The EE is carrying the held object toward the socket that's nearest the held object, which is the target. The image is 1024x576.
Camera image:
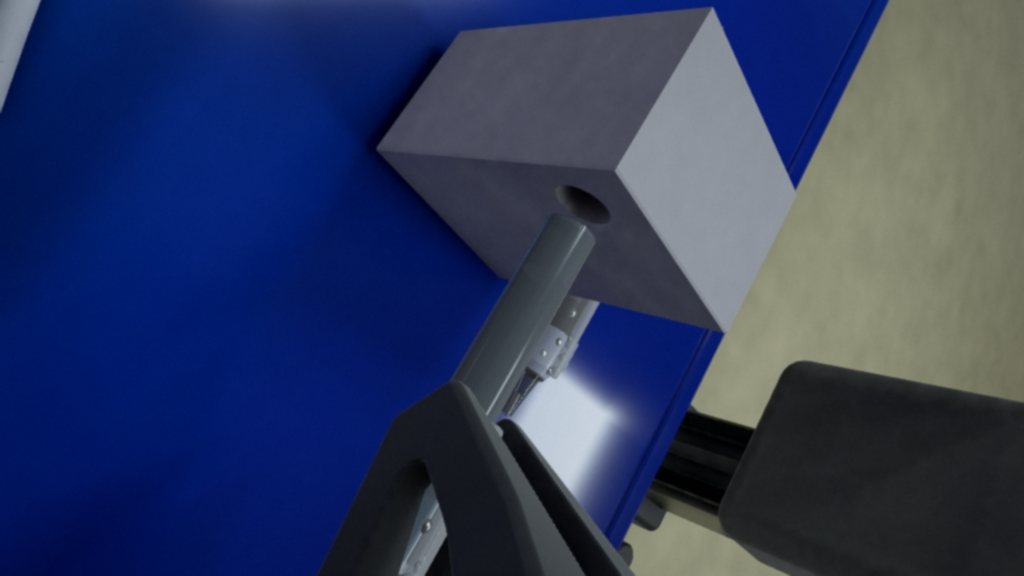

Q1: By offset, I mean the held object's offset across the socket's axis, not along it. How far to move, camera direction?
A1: 1.5 mm away from the camera.
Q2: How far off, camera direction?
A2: 1.5 mm too close to the camera.
